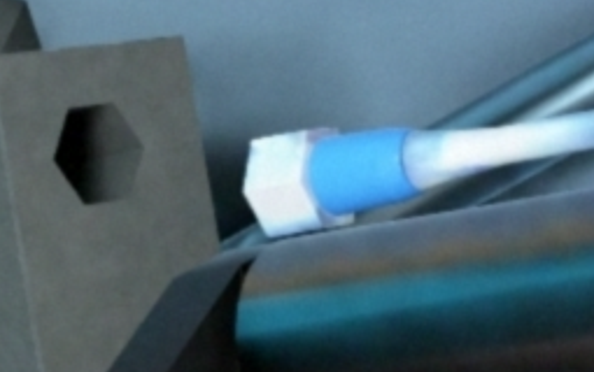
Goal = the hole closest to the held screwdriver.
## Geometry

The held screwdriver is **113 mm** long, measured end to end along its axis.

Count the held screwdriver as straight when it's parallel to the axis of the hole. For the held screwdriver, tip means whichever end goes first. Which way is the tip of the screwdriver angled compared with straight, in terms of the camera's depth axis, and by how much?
Toward the camera, 16°
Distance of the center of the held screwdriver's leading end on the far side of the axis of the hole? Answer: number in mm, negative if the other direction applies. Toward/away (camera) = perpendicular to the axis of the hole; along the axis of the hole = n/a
+2
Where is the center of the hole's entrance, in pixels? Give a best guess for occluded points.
[99, 153]
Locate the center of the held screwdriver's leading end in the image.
[273, 187]
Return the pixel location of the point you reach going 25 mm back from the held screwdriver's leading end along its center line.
[529, 140]
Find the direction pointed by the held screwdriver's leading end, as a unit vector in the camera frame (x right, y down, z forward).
[-0.77, 0.16, 0.62]
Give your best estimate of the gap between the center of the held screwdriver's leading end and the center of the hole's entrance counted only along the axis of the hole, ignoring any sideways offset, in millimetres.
22 mm
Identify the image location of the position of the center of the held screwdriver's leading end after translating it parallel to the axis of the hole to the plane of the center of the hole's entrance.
[126, 216]
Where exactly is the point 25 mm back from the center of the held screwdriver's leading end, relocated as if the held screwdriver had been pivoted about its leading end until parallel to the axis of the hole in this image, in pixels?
[474, 147]
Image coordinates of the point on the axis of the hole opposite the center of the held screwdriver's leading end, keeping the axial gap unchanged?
[244, 119]
